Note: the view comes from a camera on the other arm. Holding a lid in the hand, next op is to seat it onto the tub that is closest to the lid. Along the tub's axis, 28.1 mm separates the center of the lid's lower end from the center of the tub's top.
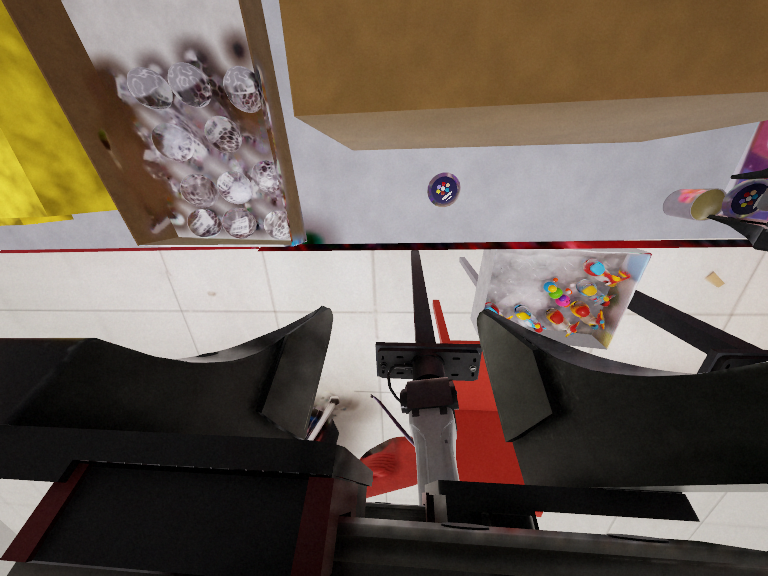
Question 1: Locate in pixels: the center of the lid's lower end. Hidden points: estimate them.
(744, 199)

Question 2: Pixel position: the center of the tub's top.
(708, 205)

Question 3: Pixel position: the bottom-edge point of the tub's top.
(702, 215)

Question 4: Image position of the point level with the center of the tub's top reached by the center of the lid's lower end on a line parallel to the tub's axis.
(719, 197)

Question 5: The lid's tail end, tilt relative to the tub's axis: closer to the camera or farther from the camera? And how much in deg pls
2° closer

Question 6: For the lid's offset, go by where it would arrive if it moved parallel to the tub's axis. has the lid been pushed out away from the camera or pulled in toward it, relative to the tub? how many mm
pushed out away from the camera, 8.8 mm

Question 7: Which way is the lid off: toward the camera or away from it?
Away from the camera, 8.8 mm.
